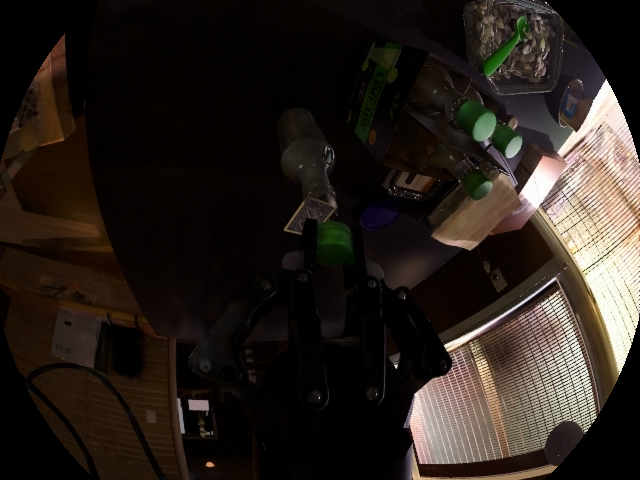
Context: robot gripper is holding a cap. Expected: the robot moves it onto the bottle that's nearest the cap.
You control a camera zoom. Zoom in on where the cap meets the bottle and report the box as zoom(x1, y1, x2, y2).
zoom(270, 190, 370, 290)
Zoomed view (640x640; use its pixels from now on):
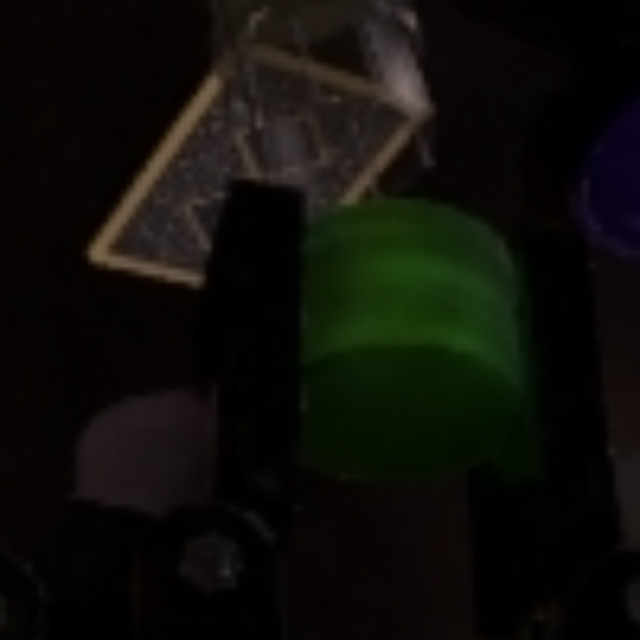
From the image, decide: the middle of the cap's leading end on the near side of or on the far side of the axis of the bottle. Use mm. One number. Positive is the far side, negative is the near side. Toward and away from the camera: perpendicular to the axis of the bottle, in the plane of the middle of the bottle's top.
0.2
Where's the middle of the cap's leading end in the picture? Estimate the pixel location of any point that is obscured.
[390, 277]
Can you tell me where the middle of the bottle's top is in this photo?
[351, 155]
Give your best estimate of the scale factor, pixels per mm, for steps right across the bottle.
9.1
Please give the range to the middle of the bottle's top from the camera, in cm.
16.0 cm
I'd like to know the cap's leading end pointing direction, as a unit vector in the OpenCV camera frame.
[0.00, -0.80, 0.60]
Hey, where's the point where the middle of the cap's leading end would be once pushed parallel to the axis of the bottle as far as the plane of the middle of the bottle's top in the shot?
[352, 156]
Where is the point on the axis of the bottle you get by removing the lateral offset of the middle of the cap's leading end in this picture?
[388, 276]
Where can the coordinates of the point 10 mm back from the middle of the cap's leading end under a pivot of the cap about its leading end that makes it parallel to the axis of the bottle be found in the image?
[414, 354]
